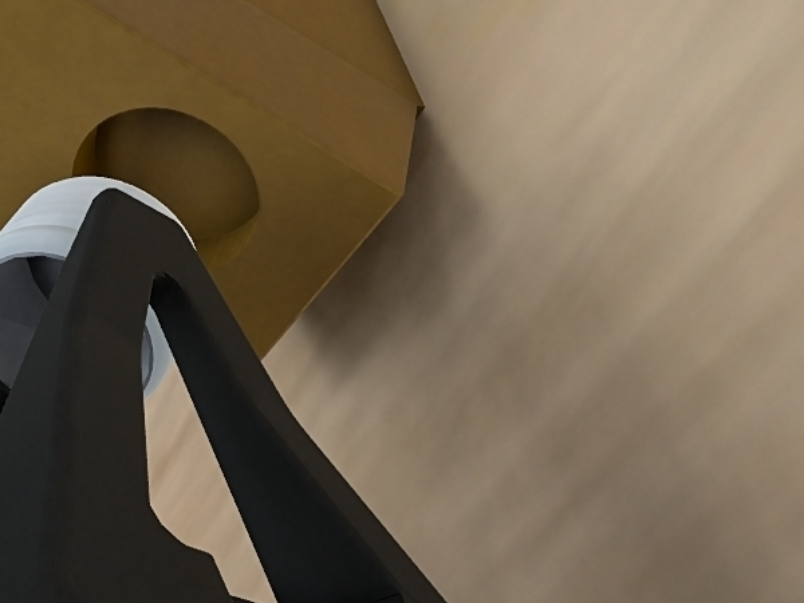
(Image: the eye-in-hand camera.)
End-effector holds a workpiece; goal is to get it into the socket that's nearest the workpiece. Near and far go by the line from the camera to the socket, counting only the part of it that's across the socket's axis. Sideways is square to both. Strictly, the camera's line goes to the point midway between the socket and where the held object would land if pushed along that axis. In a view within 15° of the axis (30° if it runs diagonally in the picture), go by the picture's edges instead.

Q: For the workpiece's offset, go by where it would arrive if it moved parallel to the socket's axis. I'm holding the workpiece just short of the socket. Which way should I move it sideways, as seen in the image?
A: Right.

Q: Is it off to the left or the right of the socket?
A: left

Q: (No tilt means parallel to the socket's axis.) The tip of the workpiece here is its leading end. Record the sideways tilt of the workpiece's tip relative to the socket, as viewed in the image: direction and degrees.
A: Right, 3°

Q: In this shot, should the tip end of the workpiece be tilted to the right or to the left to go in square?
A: It should be tilted to the left.
